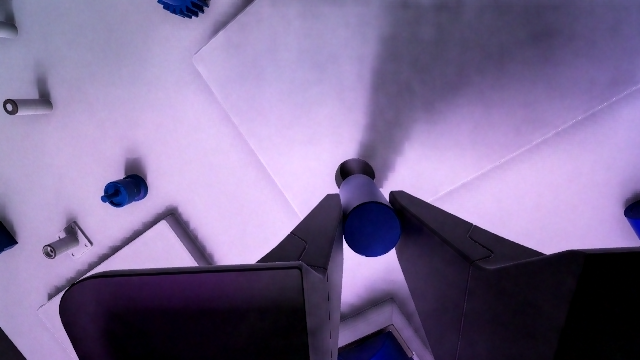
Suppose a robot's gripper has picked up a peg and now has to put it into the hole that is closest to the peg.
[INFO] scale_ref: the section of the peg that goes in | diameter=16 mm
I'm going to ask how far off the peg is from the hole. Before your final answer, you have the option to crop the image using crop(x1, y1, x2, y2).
crop(280, 140, 420, 280)
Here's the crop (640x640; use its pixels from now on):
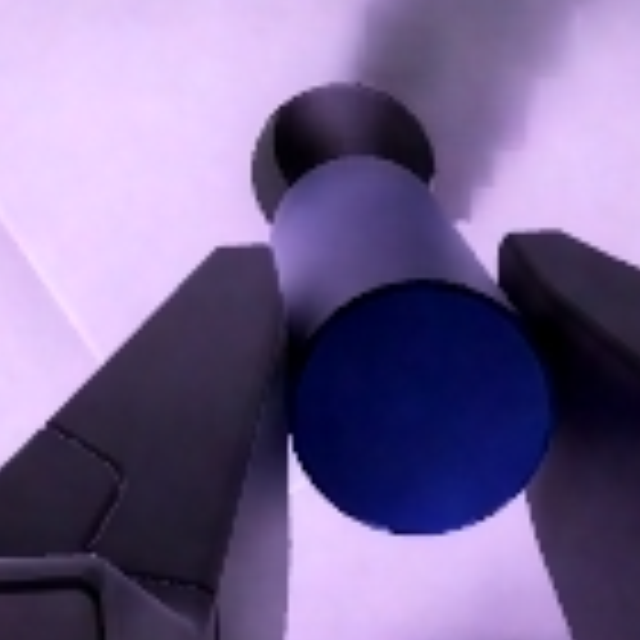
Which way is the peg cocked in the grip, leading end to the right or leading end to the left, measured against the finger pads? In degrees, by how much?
right, 1°
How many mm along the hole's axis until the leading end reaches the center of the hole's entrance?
Can't tell exactly when looking along the axis: roughly 0 to 16 mm. A look from the side would help.
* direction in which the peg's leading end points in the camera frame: [0.03, -0.16, 0.99]
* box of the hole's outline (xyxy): [252, 84, 434, 261]
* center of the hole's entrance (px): (342, 174)
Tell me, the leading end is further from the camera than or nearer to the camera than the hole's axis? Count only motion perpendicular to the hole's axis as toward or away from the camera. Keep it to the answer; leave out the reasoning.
further
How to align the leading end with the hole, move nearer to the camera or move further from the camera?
nearer
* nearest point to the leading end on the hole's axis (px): (338, 183)
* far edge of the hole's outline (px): (311, 256)
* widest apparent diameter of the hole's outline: 184 px
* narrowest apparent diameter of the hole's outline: 175 px
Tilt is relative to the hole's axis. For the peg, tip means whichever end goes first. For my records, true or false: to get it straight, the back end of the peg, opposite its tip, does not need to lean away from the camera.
False
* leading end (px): (358, 242)
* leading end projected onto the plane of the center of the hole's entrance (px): (361, 231)
